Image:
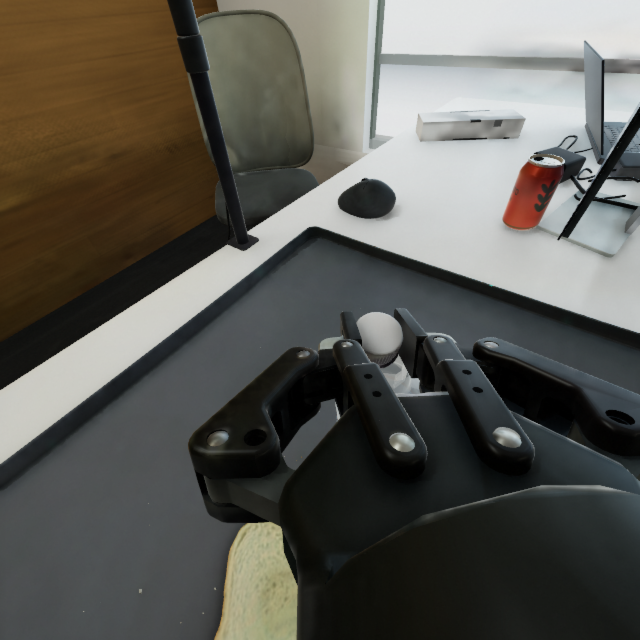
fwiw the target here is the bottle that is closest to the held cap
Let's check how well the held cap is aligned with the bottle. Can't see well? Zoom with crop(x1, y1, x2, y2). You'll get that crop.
crop(330, 290, 440, 400)
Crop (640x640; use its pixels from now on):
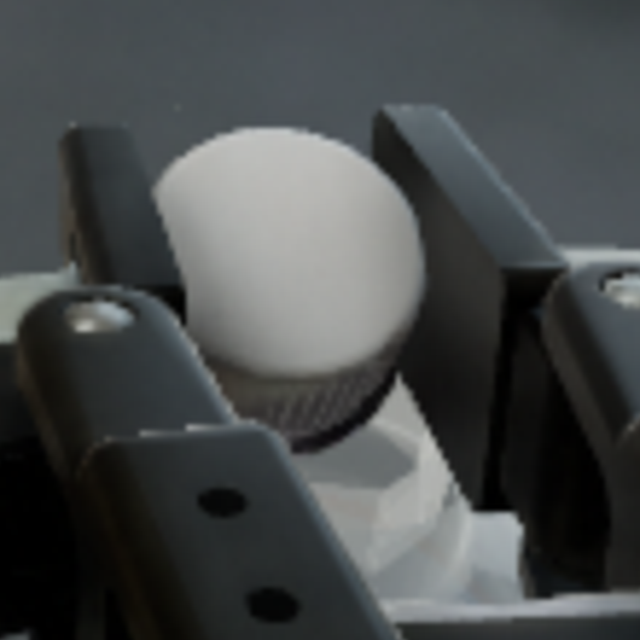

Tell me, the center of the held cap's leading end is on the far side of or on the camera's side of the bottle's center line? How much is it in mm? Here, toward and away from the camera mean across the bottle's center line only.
2.5 mm to the far side

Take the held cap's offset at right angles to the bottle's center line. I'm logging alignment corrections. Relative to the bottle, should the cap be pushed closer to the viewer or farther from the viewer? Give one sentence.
It should be pushed closer to the viewer.

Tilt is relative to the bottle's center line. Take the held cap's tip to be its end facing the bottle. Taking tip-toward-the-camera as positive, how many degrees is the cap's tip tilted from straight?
-11 degrees

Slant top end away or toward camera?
away

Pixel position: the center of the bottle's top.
[347, 410]

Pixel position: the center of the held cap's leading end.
[256, 327]

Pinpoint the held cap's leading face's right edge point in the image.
[400, 358]

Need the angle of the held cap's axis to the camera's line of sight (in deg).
27

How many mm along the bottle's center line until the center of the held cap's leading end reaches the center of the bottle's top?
7.1 mm

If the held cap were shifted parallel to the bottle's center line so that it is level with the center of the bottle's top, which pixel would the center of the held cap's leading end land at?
[250, 371]

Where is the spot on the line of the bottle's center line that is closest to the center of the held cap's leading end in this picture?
[356, 366]

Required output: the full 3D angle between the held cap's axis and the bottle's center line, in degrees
13
